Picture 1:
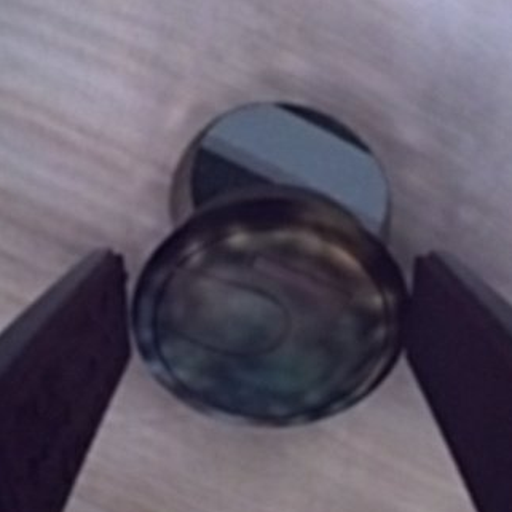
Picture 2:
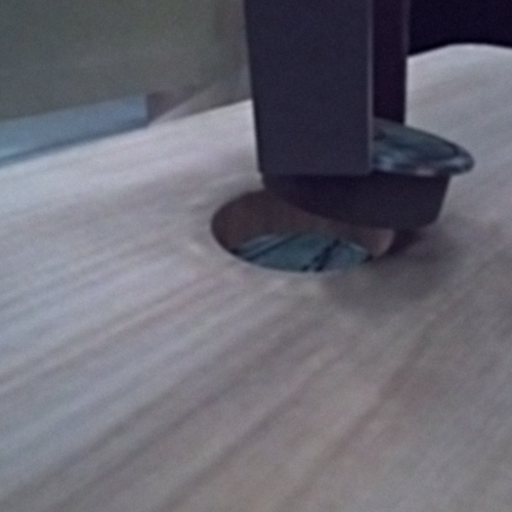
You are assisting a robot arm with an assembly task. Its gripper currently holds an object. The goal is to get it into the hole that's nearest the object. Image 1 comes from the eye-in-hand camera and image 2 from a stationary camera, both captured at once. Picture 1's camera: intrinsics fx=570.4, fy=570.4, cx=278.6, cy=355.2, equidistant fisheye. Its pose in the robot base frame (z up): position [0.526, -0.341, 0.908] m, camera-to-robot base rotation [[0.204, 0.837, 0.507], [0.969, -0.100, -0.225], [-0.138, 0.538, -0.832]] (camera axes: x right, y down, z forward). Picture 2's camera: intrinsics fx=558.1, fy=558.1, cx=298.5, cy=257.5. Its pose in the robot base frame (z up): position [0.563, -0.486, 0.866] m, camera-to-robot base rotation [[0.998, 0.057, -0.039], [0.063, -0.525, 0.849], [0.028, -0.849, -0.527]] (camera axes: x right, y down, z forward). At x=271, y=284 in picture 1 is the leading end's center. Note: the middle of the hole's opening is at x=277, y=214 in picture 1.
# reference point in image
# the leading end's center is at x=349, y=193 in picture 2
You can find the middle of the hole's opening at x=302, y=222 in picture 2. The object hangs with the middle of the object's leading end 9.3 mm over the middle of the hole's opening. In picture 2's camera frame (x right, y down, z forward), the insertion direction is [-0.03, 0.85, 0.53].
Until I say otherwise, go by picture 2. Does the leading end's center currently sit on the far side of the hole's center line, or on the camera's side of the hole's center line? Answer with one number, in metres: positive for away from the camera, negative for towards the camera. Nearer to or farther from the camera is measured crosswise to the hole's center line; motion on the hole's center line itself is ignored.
-0.0020
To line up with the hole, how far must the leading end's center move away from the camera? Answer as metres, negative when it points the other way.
0.0020
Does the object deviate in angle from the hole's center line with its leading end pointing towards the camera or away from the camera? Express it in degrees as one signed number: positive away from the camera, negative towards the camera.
-8
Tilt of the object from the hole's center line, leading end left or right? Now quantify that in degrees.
8 degrees left
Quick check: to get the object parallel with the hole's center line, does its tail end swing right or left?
left
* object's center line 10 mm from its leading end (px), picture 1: x=272, y=314
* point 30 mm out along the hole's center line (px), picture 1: x=249, y=277
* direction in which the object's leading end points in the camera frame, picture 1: [-0.02, -0.63, 0.77]
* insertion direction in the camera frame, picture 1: [0.14, -0.54, 0.83]
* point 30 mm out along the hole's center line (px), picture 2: x=307, y=101
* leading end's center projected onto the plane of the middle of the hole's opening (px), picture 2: x=346, y=228
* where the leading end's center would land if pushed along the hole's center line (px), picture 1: x=278, y=265
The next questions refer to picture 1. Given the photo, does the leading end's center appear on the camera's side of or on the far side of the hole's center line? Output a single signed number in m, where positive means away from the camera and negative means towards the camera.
0.0104
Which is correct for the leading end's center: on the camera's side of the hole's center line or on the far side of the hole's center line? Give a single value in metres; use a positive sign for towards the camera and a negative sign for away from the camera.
-0.0104
